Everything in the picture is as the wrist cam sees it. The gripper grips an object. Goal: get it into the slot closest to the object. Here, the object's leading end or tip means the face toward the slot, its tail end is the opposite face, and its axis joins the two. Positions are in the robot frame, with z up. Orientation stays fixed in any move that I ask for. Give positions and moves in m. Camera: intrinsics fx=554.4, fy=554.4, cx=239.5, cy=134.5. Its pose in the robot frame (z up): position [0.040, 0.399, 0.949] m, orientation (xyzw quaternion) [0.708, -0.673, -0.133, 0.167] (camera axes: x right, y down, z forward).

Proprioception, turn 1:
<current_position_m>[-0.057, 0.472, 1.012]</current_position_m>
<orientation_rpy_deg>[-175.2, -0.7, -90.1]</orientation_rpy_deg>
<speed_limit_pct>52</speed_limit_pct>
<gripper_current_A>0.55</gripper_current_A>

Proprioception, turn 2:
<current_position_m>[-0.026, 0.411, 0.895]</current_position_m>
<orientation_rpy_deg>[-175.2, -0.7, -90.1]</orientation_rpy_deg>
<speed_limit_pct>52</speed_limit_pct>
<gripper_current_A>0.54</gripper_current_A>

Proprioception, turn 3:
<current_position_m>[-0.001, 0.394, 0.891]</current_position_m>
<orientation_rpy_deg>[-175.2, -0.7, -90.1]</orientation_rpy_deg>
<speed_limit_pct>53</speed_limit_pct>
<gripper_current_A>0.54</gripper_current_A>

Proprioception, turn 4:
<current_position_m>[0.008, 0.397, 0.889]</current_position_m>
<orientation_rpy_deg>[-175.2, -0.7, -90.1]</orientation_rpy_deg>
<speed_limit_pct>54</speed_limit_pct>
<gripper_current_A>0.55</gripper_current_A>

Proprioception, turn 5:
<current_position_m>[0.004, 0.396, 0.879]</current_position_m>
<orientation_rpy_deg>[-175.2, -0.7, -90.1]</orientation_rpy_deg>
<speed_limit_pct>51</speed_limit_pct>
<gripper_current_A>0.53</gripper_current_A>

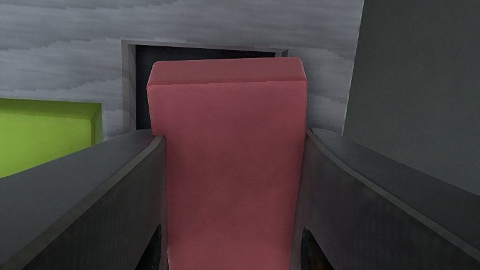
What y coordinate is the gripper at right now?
0.396 m
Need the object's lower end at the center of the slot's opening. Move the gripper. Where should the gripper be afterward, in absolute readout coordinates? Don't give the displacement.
[0.002, 0.401, 0.875]
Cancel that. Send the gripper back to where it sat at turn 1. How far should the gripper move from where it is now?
[-0.061, 0.076, 0.133]
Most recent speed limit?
51%
